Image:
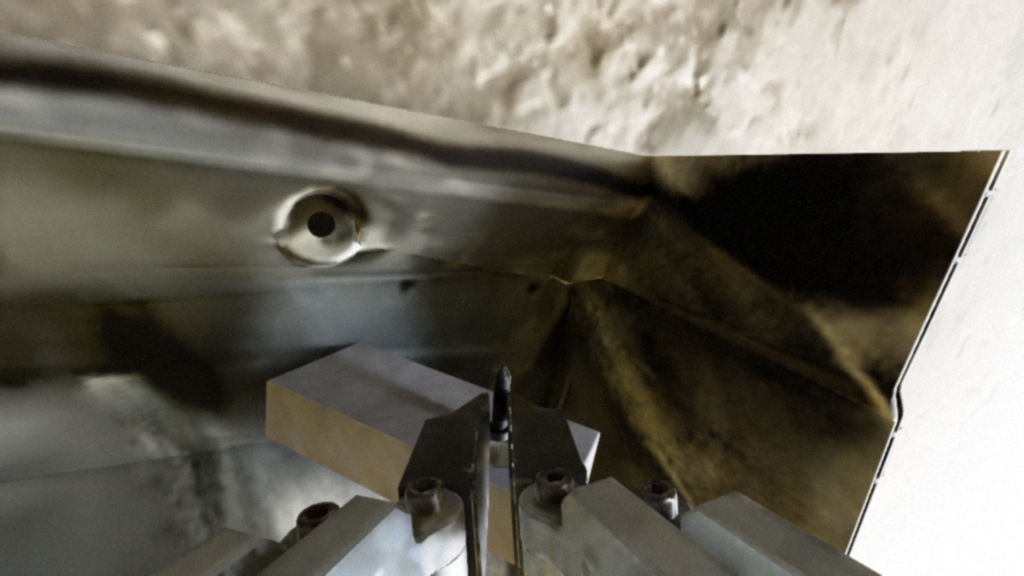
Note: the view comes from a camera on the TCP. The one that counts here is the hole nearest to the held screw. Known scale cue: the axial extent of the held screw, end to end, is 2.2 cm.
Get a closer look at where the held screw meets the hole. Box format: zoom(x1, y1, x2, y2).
zoom(420, 350, 570, 500)
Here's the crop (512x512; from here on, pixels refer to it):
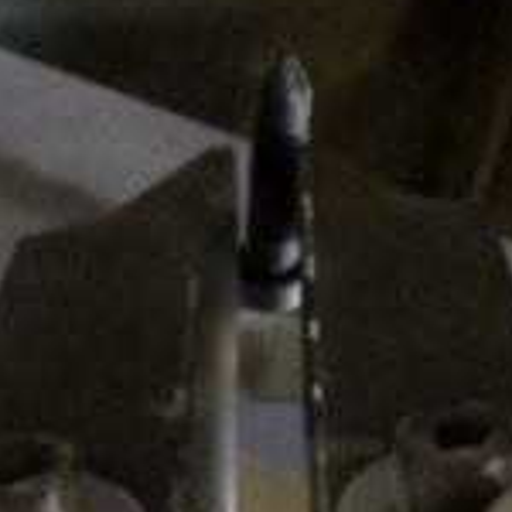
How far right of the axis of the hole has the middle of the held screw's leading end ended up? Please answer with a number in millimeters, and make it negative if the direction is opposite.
-1.0
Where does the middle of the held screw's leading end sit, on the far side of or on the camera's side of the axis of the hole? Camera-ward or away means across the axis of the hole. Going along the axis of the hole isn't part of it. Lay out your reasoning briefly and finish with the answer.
Leading end at [268, 289], hole at [268, 350]
Gap along the axis ≈ 1.2 mm
Pushed straight in, it lands at [266, 301]
Its miss has a component of 48.0 px away from the camera
Scale that way ≈ 7.27 px/mm
Offset = 48.0 / 7.27 = 6.6 mm
Answer: Far side
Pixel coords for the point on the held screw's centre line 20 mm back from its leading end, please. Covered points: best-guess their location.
[283, 76]
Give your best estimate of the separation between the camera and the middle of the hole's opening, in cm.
13.3 cm
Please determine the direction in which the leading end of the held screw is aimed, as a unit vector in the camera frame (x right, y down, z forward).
[-0.07, 0.96, 0.28]
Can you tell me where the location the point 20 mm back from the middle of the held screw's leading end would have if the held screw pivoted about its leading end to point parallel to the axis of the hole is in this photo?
[306, 78]
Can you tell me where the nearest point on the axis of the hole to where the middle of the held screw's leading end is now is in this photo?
[271, 338]
